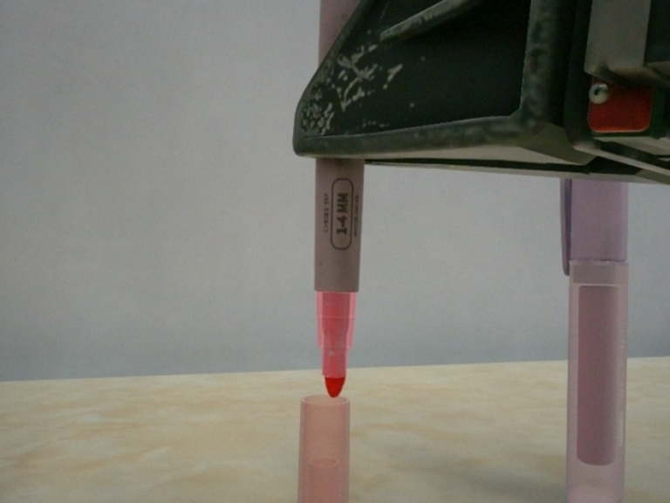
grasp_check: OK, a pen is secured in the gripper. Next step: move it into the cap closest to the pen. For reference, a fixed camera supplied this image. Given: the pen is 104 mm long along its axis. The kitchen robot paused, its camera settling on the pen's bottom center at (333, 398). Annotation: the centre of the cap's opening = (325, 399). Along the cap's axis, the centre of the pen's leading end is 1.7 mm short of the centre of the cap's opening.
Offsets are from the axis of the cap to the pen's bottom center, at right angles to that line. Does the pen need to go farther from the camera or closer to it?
Farther from the camera, by 5.9 mm.
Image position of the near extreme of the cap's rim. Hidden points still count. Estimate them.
(325, 404)
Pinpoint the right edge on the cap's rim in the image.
(346, 399)
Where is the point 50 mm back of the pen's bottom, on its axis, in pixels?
(339, 194)
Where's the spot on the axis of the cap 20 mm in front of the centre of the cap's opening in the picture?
(327, 320)
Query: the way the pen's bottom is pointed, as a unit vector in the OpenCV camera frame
[-0.03, 1.00, -0.01]
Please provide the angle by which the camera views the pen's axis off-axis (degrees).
77°
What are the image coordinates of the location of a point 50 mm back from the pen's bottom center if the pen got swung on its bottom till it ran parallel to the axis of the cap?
(338, 194)
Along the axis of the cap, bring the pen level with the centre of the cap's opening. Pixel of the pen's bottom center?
(333, 405)
